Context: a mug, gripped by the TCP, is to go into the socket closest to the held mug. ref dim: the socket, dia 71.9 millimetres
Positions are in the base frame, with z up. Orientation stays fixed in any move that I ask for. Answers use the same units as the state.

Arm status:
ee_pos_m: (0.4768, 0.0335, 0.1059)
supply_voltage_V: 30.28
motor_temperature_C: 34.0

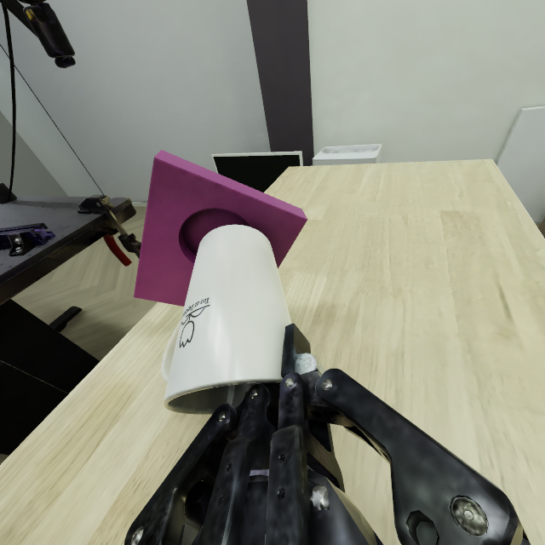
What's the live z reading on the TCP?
0.1059 m
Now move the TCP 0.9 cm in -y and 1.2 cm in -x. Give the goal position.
(0.4648, 0.0245, 0.1059)
